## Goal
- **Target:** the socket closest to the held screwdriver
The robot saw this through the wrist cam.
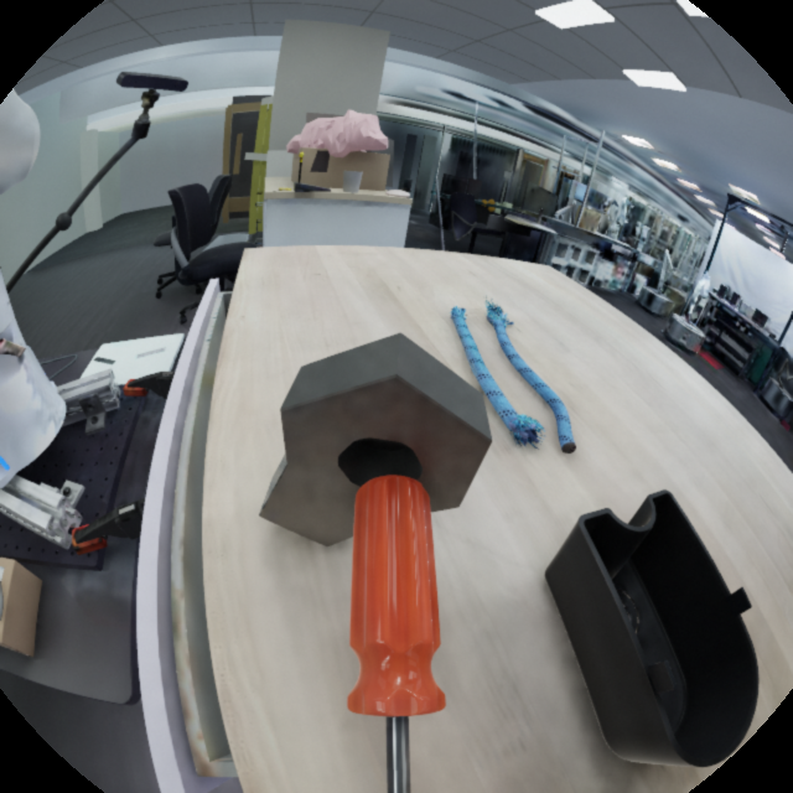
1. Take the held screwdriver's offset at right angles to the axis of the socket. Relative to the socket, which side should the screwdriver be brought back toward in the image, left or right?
Left
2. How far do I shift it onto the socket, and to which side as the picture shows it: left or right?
5.9 mm to the left
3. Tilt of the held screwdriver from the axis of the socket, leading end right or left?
Left
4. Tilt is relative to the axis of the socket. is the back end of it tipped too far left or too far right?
right
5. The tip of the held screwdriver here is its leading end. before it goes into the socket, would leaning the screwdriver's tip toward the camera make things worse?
yes
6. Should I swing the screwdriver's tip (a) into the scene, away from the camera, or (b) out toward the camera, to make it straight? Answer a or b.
a
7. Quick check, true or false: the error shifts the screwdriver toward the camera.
False
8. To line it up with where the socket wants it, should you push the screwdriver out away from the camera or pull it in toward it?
Pull in
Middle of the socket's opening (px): (379, 467)
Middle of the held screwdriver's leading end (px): (392, 489)
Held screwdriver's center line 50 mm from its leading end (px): (394, 612)
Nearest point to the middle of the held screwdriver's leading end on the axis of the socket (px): (378, 475)
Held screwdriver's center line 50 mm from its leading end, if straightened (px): (382, 609)
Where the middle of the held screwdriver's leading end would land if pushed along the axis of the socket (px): (393, 481)
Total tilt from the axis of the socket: 6°
